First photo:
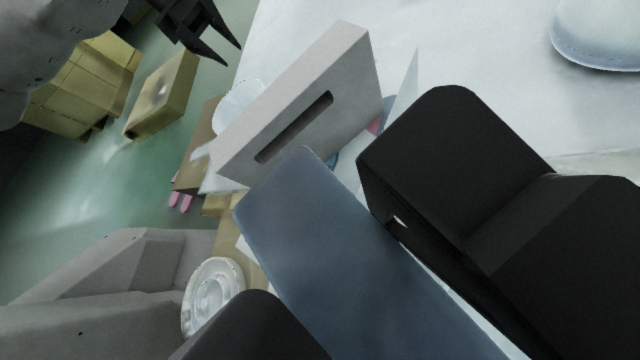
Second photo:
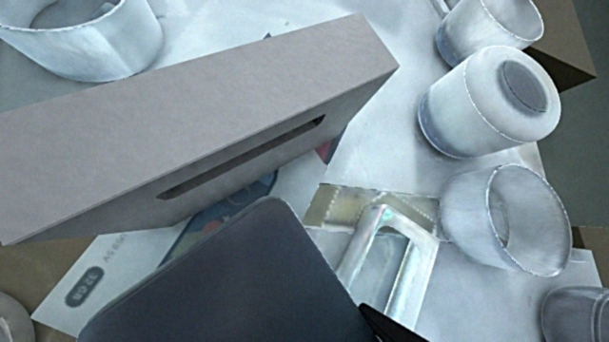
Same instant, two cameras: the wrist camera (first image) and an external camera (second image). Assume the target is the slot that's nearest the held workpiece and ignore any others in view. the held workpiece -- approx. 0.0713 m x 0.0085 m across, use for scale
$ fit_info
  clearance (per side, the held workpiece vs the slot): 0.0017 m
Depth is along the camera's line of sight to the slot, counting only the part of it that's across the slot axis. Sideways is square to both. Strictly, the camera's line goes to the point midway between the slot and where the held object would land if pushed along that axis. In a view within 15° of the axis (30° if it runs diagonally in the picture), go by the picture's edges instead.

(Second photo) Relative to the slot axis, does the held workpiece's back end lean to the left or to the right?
Right
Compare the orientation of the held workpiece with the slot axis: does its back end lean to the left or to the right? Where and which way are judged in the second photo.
Right
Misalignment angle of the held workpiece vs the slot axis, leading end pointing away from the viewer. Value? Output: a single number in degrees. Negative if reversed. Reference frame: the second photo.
-11.6
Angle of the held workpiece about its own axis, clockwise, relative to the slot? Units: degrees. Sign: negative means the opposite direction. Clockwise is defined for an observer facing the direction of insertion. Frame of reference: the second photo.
1.3
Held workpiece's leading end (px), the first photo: x=266, y=177
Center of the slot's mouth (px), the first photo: x=293, y=129
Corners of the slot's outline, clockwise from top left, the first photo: x=252, y=158, x=328, y=88, x=335, y=100, x=263, y=165
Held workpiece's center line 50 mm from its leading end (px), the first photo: x=309, y=234
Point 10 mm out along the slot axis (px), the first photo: x=299, y=137
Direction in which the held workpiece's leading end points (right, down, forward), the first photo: [-0.62, -0.69, 0.36]
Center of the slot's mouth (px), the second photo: x=254, y=153
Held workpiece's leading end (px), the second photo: x=191, y=246
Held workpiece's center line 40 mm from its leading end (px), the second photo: x=257, y=329
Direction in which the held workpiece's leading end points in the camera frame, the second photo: [-0.53, -0.84, -0.13]
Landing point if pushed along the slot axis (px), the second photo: x=164, y=195
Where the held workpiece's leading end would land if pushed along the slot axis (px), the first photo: x=257, y=158
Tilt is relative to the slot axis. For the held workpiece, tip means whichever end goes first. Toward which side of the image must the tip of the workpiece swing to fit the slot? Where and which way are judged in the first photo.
Right
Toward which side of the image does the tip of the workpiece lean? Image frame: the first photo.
Left
